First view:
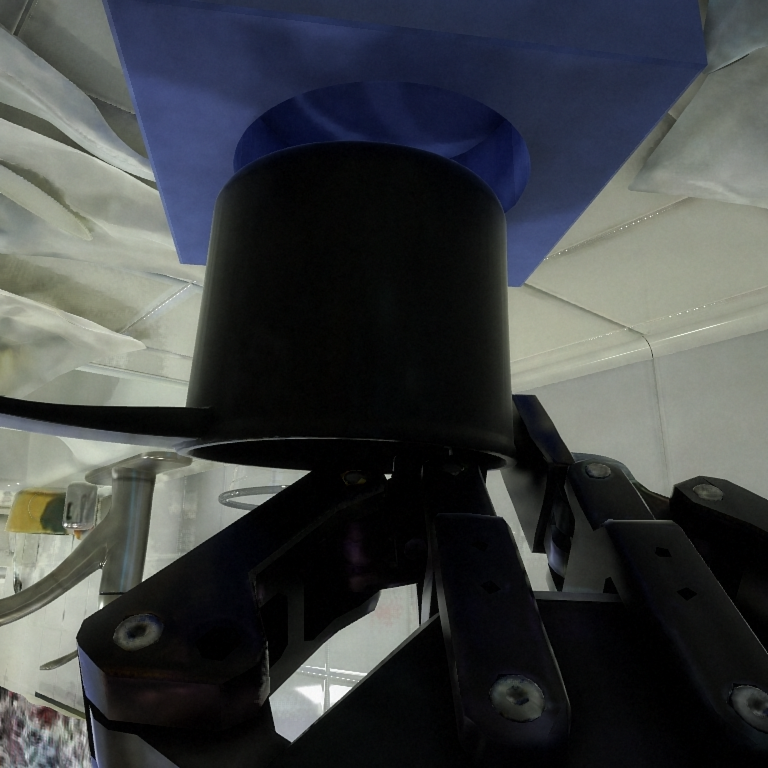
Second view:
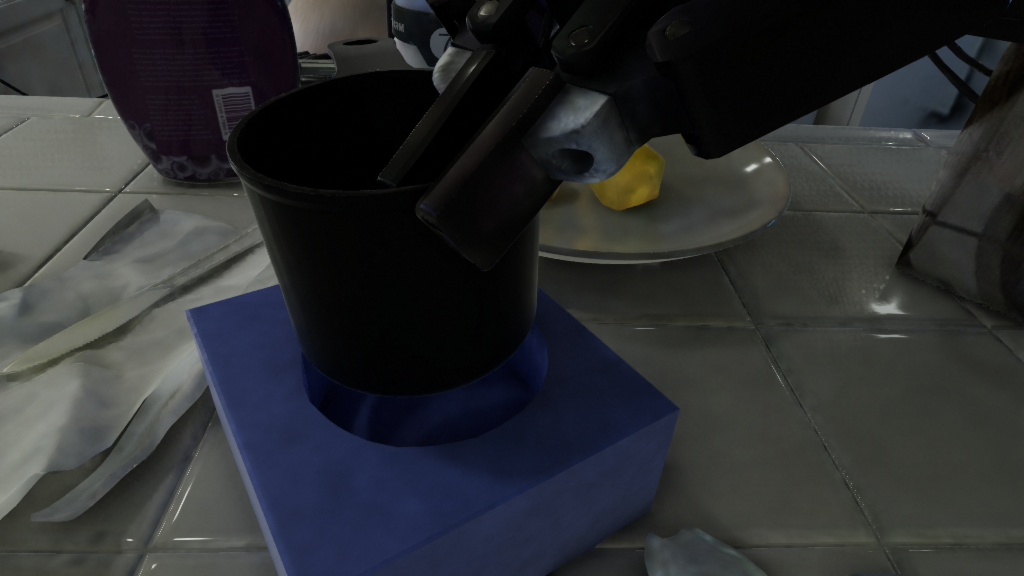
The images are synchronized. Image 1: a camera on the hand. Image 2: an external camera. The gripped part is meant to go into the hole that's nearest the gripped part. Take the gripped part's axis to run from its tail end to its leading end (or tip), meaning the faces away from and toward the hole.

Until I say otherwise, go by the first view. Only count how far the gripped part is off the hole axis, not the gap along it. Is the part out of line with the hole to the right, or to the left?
left
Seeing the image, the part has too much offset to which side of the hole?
The left
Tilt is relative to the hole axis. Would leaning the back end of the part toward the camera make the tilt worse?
No
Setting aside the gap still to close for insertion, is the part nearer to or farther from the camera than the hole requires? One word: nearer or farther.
nearer
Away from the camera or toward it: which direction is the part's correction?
Away from the camera.
